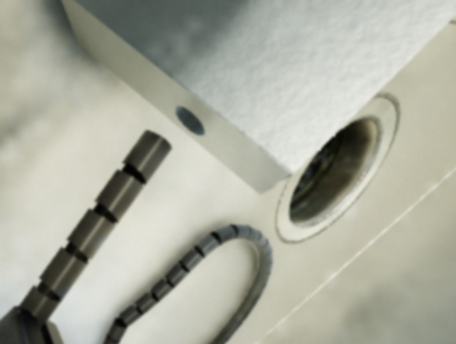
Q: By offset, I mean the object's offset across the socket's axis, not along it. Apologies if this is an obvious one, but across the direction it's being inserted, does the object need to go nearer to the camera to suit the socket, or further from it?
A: nearer
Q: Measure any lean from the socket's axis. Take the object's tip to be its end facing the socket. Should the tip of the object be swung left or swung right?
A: It should be swung right.
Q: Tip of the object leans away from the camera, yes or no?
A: Yes
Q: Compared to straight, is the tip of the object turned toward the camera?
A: No
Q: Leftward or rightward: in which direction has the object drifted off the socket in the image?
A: Leftward
